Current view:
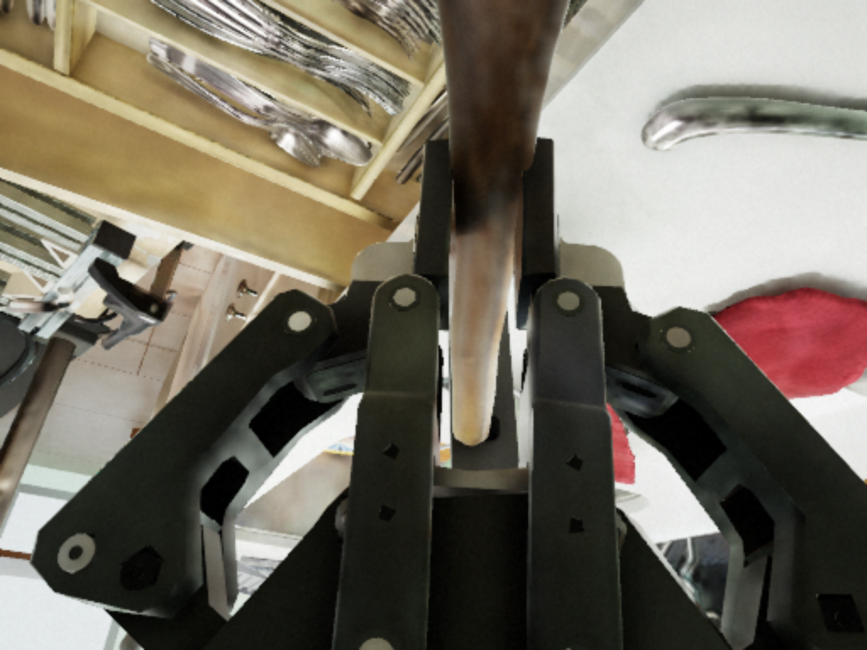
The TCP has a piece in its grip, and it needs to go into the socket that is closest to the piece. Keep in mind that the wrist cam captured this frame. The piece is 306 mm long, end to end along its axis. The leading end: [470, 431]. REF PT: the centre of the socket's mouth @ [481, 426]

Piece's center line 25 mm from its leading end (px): [472, 411]
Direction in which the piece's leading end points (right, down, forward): [0.03, 0.48, 0.87]
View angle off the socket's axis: 21 deg
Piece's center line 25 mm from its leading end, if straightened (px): [472, 410]
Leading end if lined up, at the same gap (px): [481, 426]
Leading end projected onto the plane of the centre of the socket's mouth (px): [470, 431]
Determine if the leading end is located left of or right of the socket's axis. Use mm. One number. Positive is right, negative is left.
-4.5
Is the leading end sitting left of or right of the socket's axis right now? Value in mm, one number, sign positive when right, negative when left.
-4.5
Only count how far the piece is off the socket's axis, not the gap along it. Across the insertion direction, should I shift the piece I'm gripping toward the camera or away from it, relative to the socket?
I should shift it away from the camera.
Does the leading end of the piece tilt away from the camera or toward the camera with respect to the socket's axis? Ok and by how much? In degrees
Away, 1 deg
